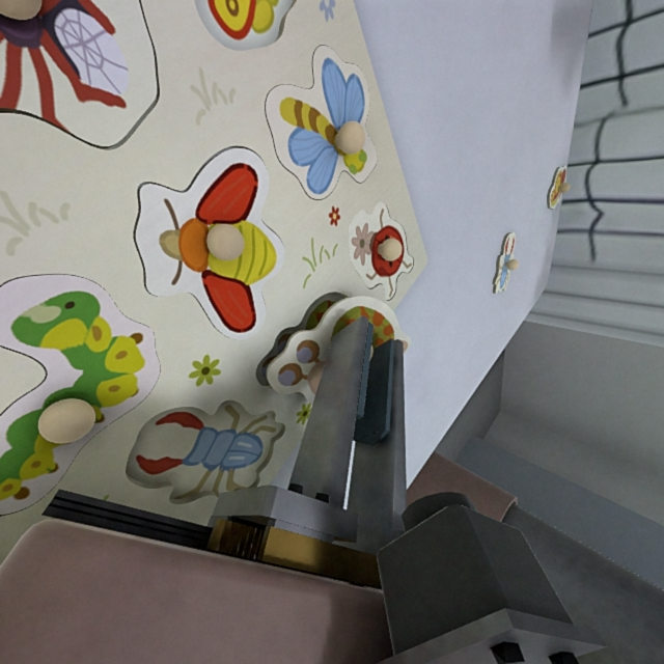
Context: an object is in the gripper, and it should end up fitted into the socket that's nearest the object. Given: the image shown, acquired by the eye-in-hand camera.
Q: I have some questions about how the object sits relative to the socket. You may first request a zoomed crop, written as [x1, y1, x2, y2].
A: [150, 230, 440, 520]
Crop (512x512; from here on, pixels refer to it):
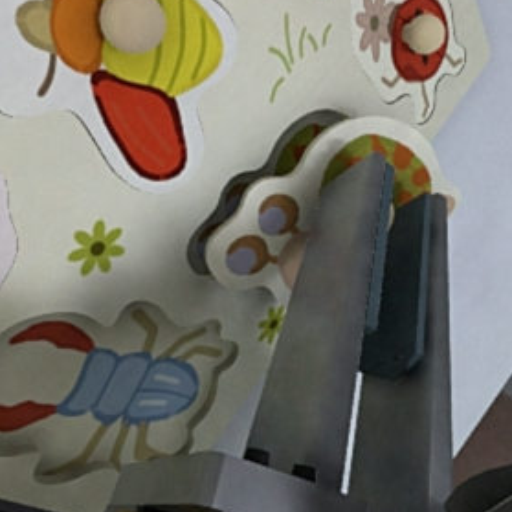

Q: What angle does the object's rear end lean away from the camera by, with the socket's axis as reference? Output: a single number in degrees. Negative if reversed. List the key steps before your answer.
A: If it were straight, the object would be seen about 50° from end-on
It's seen about 26° from end-on
Its rear end leans 50 - 26 = 24° nearer to the camera, so its leading end points further from the camera
Answer: -24

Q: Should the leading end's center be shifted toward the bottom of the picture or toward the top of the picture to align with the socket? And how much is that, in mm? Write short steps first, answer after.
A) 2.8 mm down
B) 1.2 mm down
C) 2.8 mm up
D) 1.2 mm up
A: Leading end at (338, 222), socket at (296, 208)
Gap along the axis ≈ 17.8 mm
Pushed straight in, it lands at (297, 204)
Its miss has a component of 3.8 px toward the top of the picture
Scale that way ≈ 3.28 px/mm
Offset = 3.8 / 3.28 = 1.2 mm
Answer: B

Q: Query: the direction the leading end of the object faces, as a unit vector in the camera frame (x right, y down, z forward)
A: [-0.34, -0.15, 0.93]

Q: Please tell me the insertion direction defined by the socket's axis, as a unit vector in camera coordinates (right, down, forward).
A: [-0.69, -0.24, 0.68]

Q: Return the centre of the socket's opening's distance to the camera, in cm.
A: 16.0 cm
